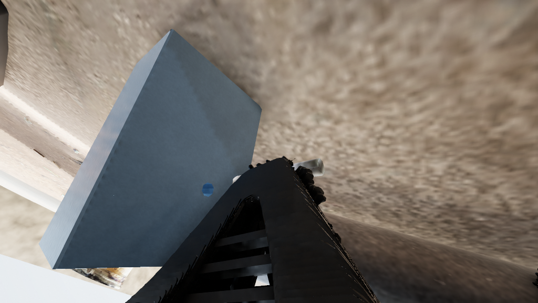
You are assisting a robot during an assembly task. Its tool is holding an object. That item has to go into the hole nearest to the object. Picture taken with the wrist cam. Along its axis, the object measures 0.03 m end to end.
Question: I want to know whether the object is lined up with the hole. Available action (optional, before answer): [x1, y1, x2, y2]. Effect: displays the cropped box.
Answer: [170, 150, 270, 250]
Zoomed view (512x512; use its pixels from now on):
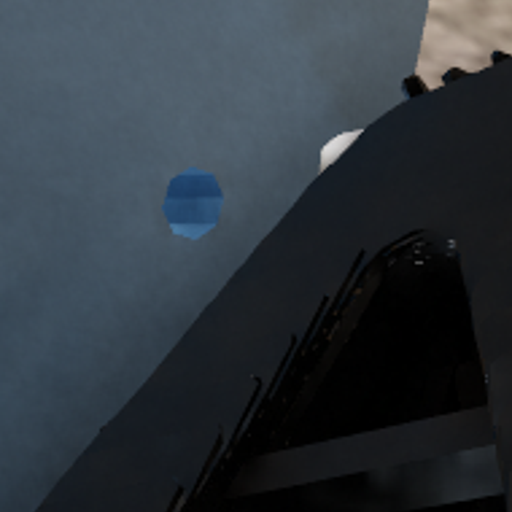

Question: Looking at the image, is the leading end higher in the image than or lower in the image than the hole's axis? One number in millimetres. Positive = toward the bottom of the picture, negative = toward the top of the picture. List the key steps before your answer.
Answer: Leading end at (339, 170), hole at (193, 202)
Gap along the axis ≈ 16.8 mm
Pushed straight in, it lands at (186, 174)
Its miss has a component of 28.1 px toward the top of the picture
Scale that way ≈ 13.39 px/mm
Offset = 28.1 / 13.39 = 2.1 mm
Answer: -2.1

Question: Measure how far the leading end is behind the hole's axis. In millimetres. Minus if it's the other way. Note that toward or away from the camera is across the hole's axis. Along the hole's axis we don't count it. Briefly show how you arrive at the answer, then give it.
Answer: Leading end at (339, 170), hole at (193, 202)
Gap along the axis ≈ 16.8 mm
Pushed straight in, it lands at (186, 174)
Its miss has a component of 8.4 px toward the viewer
Scale that way ≈ 11.27 px/mm
Offset = 8.4 / 11.27 = 0.7 mm
Answer: -0.7

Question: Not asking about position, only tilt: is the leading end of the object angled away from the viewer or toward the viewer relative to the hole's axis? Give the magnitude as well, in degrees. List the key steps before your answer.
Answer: If it were straight, the object would be seen about 43° from end-on
It's seen about 49° from end-on
Its back end leans 49 - 43 = 6° away from the viewer, so its leading end points toward the viewer
Answer: toward, 6°

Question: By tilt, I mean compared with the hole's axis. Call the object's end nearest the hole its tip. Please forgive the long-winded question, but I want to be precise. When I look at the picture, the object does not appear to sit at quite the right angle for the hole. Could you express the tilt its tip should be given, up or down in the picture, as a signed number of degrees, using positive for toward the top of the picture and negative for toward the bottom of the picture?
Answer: +7°

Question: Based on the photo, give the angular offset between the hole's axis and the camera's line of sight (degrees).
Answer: 35°

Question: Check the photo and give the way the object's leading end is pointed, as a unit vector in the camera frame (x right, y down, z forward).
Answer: [-0.84, 0.23, 0.49]
